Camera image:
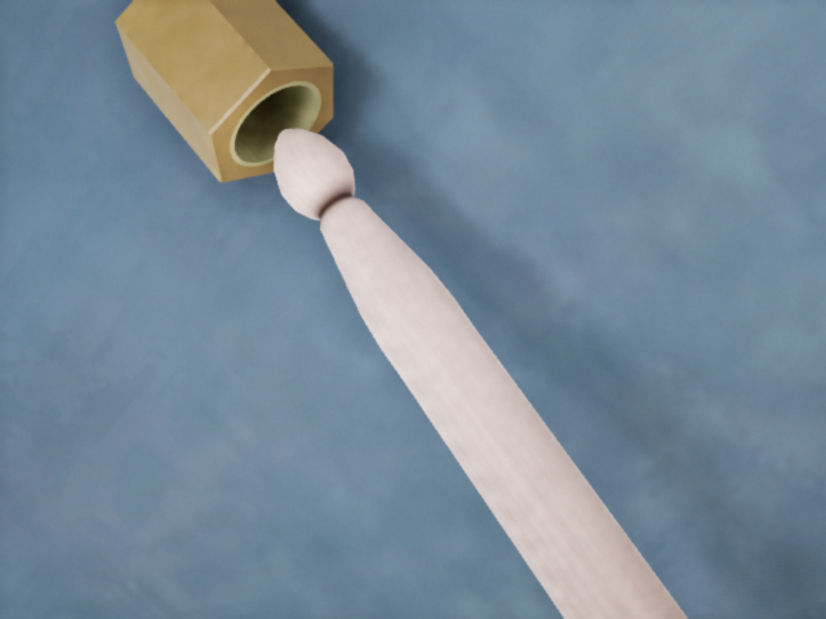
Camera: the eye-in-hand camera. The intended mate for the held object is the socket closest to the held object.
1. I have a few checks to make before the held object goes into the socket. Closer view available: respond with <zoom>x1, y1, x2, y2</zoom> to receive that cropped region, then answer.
<zoom>170, 0, 530, 360</zoom>
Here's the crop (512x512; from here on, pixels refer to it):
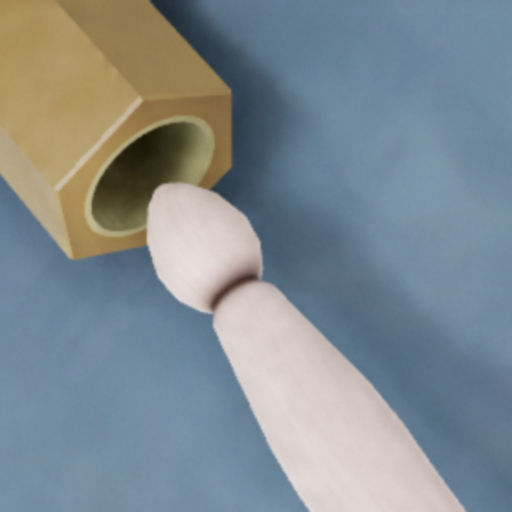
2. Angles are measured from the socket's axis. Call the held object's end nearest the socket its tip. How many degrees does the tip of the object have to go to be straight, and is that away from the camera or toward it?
4.3°, toward the camera
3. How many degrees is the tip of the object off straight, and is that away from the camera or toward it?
4.3°, away from the camera
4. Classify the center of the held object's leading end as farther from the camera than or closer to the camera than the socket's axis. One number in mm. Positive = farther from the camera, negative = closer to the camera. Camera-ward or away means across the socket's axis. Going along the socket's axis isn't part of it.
1.6
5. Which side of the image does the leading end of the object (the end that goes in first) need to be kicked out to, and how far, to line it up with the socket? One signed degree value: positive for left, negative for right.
4.6°
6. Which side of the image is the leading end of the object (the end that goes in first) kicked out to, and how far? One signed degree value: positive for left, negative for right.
-4.6°
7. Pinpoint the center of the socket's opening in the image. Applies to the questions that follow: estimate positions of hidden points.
(151, 178)
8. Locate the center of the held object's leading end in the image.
(161, 188)
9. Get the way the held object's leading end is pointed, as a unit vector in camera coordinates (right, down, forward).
[-0.55, -0.77, 0.33]
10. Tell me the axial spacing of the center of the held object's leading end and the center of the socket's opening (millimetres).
1.2 mm
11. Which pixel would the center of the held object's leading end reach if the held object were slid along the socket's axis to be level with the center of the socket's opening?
(155, 182)
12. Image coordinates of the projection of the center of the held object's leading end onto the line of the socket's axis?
(156, 184)
